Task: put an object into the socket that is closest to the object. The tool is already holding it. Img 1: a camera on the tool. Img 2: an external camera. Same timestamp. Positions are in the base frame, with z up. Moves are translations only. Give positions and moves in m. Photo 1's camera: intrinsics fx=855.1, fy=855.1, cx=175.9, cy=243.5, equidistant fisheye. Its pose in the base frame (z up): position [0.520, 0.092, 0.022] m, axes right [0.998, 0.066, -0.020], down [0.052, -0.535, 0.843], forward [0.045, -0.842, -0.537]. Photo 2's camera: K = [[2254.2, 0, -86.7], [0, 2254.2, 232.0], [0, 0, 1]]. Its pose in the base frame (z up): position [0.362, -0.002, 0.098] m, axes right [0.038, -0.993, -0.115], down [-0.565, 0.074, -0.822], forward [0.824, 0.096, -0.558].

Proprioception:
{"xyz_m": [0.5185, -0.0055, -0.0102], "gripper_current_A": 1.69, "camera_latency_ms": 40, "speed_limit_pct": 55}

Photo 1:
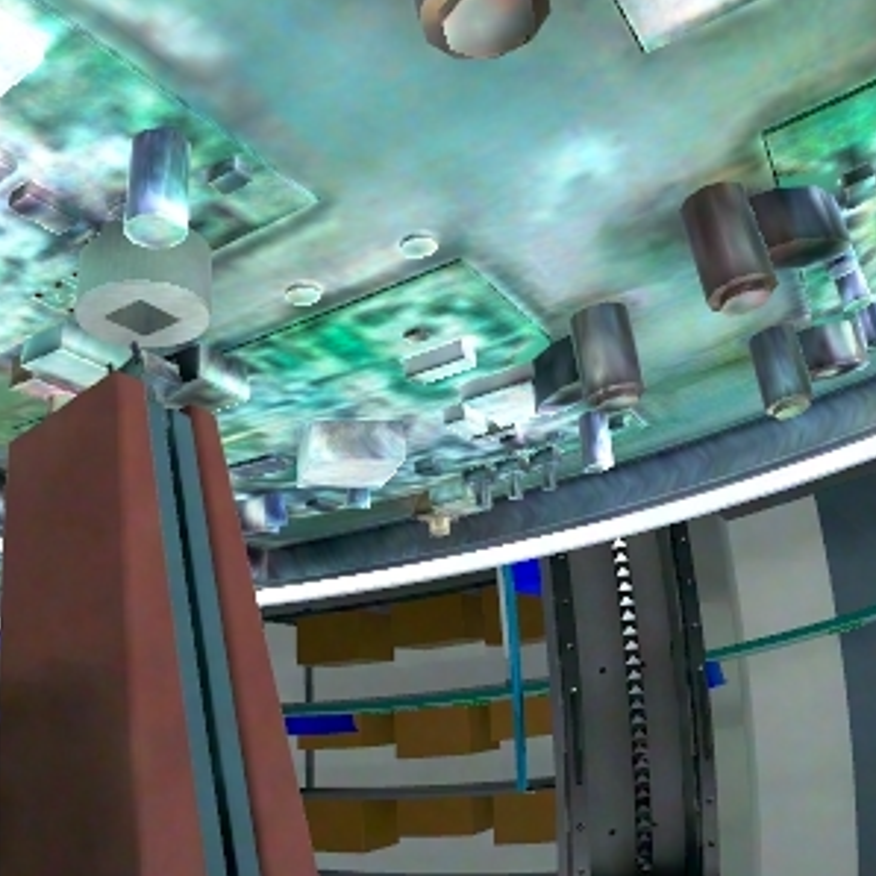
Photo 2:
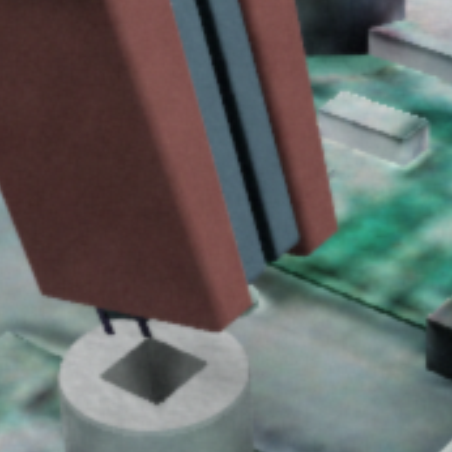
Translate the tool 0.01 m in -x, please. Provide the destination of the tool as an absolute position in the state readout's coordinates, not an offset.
[0.5085, -0.0055, -0.0102]
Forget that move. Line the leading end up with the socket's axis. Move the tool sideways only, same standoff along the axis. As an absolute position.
[0.5185, -0.0054, -0.0102]
